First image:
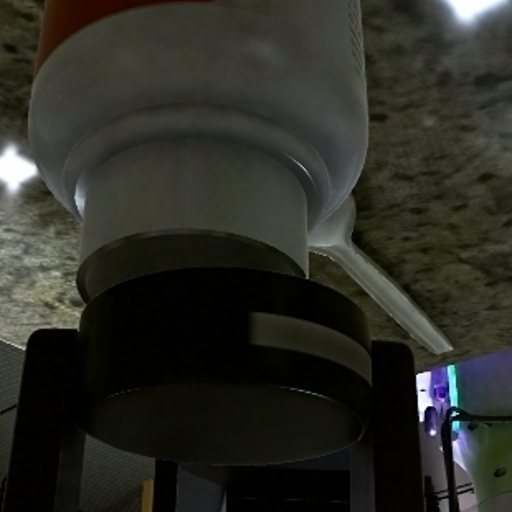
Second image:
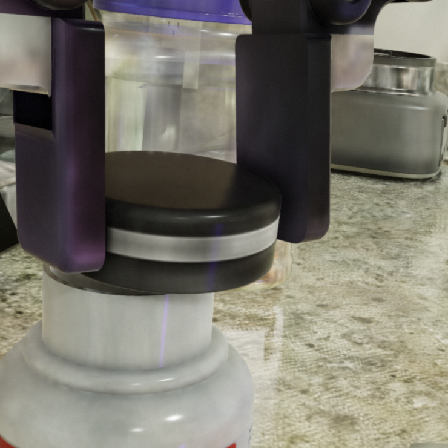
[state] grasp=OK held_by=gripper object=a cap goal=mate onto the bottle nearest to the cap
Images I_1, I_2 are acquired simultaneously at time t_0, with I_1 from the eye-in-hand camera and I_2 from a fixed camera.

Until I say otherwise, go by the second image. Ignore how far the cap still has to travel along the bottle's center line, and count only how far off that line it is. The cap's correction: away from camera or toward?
Away from the camera.
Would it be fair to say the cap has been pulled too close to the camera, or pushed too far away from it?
pulled
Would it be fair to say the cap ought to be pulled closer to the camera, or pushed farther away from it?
pushed
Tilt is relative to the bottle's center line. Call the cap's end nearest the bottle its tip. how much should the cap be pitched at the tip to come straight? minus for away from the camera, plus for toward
+3°
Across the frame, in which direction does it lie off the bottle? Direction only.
right
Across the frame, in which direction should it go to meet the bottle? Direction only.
left
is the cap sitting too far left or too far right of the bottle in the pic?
too far right
